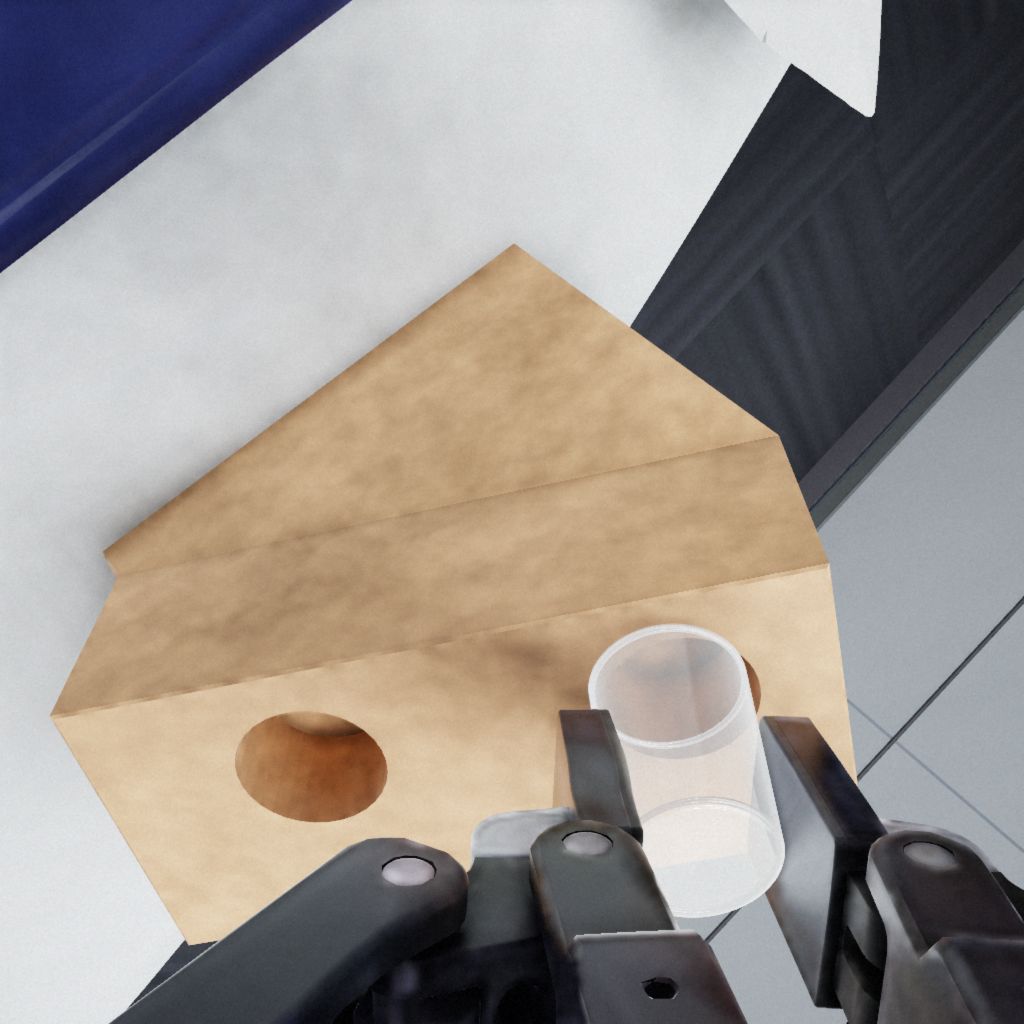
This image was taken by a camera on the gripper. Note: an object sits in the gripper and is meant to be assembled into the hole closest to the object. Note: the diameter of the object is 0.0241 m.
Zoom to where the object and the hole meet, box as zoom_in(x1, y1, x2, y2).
zoom_in(460, 490, 870, 900)
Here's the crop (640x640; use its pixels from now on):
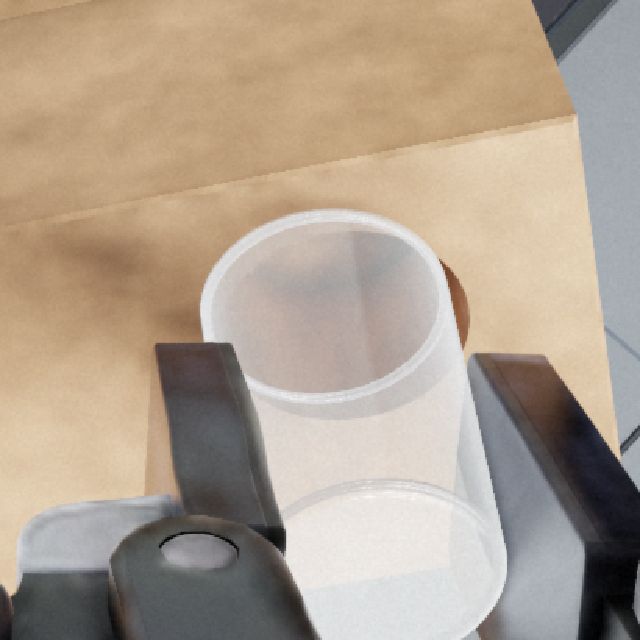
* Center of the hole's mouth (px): (344, 328)
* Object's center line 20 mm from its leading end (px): (351, 456)
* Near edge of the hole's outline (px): (328, 232)
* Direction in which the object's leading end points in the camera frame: [-0.01, -0.53, 0.85]
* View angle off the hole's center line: 42°
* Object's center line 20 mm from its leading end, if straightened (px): (348, 456)
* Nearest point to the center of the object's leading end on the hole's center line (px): (347, 343)

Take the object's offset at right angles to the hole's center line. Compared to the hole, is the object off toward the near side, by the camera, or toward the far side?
Toward the near side, 5.1 mm.

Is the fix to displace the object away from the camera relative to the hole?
Yes

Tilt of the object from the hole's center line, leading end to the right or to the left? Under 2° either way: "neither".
neither

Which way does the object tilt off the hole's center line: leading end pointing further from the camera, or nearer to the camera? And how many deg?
0°
